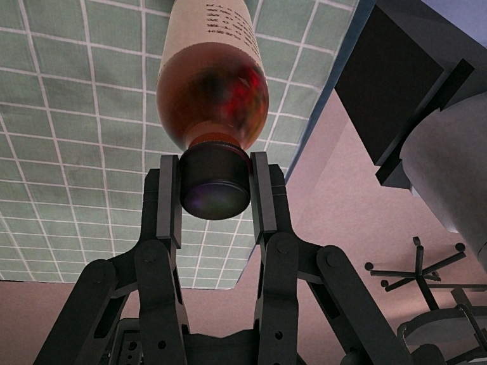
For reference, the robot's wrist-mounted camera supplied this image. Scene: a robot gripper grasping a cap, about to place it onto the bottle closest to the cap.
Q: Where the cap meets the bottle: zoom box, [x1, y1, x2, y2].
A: [170, 120, 280, 230]
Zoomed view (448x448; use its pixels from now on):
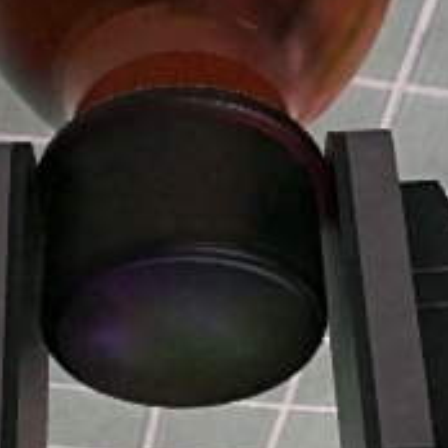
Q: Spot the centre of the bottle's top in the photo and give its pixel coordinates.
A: (182, 138)
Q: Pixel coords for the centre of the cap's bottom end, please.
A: (184, 189)
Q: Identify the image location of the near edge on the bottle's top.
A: (180, 49)
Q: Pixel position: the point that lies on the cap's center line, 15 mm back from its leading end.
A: (185, 293)
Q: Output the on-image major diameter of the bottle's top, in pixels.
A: 223
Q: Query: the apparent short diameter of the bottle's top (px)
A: 166
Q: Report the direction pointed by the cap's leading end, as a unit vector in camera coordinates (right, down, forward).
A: [-0.06, -0.78, 0.62]
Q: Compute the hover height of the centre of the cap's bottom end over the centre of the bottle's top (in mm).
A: 8.2
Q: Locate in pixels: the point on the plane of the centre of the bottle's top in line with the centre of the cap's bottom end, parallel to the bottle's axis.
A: (182, 142)
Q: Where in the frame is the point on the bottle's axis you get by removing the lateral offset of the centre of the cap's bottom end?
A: (184, 186)
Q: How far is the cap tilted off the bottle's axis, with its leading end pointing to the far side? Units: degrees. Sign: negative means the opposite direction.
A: -4
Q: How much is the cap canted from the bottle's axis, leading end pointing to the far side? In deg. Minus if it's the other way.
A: -4
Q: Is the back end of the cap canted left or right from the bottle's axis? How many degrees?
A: 1 degree left
